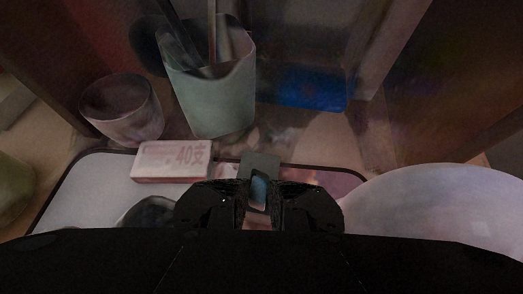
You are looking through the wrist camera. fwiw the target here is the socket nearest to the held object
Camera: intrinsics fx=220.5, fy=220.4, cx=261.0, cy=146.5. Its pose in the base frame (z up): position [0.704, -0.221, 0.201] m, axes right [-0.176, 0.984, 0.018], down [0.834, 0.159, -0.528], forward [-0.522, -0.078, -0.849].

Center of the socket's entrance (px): (259, 183)
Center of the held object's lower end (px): (258, 197)
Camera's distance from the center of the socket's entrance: 18.1 cm
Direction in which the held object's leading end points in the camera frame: [-0.03, 0.59, 0.81]
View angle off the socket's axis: 22°
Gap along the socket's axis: 6.2 mm
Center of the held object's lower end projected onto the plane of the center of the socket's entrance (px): (258, 200)
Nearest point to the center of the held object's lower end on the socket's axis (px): (259, 180)

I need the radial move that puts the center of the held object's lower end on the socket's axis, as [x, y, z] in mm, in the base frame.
[-14.0, -1.8, 0.0]

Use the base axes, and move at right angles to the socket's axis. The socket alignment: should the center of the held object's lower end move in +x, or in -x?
-x

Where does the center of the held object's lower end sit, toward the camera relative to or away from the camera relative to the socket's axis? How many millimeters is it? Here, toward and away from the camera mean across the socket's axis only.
Toward, 14.1 mm

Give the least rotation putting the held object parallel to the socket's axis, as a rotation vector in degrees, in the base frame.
[0, 4, 0]
